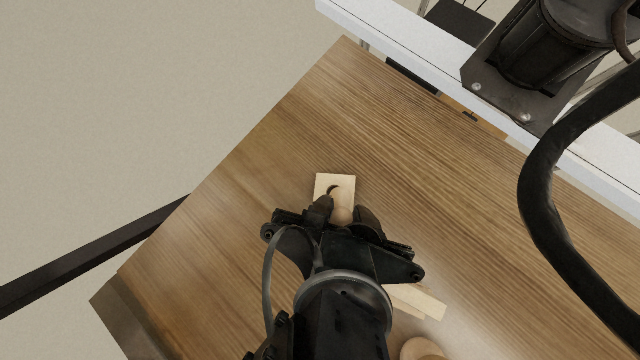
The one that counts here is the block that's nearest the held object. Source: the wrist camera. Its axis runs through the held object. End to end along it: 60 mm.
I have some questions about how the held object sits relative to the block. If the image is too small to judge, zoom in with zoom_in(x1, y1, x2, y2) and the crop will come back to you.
zoom_in(290, 150, 420, 280)
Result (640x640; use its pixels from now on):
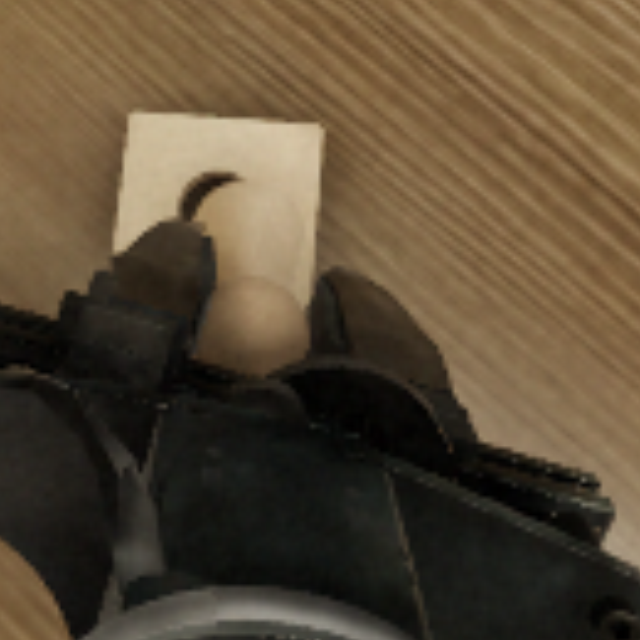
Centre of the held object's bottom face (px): [248, 233]
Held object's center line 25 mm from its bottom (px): [248, 278]
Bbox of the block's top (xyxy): [107, 109, 324, 317]
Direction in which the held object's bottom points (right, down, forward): [0.09, -0.27, 0.96]
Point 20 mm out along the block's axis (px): [212, 196]
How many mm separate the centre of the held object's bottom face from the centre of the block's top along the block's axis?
Can't tell exactly from nearly end-on: probably 0 to 25 mm. A side view would help.
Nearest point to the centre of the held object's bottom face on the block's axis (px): [214, 204]
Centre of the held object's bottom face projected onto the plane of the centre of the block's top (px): [248, 238]
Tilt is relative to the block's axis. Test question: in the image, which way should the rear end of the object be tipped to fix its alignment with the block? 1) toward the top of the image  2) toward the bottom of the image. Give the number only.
1
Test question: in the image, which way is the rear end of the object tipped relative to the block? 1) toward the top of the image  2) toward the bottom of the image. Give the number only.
2
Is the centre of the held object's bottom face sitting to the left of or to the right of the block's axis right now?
Right
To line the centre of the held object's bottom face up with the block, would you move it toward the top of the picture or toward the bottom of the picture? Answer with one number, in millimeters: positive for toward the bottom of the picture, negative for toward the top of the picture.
-6
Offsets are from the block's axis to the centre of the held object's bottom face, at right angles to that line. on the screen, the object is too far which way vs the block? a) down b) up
a
